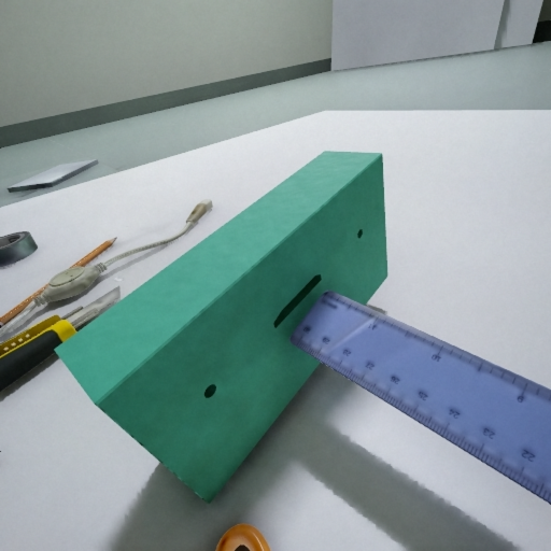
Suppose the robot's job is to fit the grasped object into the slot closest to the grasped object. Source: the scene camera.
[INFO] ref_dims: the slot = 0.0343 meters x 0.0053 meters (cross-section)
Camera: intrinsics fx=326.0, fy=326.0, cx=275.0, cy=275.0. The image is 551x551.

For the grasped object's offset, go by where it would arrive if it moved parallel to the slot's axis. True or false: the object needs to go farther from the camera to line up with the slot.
False
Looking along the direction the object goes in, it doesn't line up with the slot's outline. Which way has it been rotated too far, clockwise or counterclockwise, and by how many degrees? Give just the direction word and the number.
counterclockwise 14
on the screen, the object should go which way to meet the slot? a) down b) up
b
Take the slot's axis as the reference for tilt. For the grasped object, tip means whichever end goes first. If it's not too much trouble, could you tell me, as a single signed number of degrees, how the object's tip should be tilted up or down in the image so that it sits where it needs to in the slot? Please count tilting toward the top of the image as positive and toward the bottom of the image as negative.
-4°
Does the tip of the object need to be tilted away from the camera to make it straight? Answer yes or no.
yes
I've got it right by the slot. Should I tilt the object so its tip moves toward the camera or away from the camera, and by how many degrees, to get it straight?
Tip away from the camera, 3°
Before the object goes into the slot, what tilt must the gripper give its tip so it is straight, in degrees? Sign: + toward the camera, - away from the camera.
-3°
